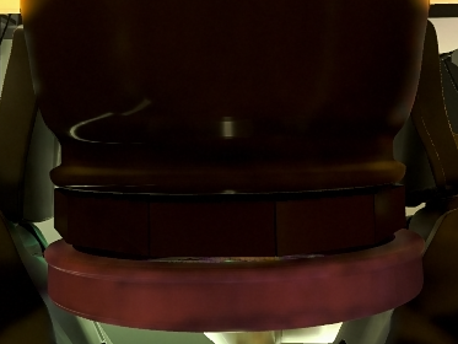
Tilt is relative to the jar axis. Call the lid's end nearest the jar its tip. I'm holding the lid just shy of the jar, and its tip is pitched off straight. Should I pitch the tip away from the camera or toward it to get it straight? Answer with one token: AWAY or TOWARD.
TOWARD
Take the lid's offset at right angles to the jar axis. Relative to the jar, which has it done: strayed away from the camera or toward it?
away
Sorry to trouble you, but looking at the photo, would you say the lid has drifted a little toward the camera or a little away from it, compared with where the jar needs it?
away
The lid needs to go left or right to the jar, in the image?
Left
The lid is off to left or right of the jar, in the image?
Right
